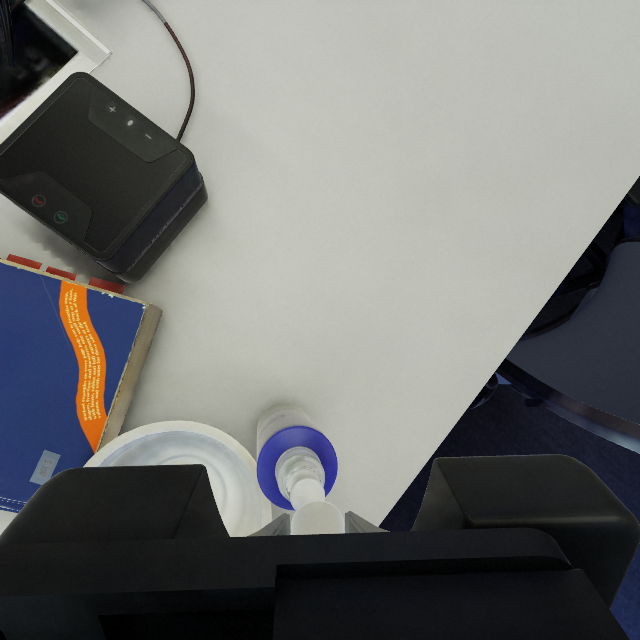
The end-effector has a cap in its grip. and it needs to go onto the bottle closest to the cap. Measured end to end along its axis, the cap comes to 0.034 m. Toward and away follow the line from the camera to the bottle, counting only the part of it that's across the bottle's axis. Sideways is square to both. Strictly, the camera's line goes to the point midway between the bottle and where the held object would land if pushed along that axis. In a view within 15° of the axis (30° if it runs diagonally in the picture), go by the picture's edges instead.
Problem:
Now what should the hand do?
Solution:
Tilt the cap's tail end 10.4 deg to the right and 3.8 deg nearer to the camera, pivoting on its leading end. Move the cap 2 mm nearer to the camera. Then guide it straight on.
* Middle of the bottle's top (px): [307, 496]
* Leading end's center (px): [317, 526]
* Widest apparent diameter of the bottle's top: 38 px
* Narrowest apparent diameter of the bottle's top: 35 px
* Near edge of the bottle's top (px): [301, 479]
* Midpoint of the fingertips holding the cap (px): [316, 522]
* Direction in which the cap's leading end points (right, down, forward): [-0.02, -0.02, 1.00]
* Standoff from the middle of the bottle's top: 29 mm
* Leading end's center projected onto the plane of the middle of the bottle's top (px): [308, 501]
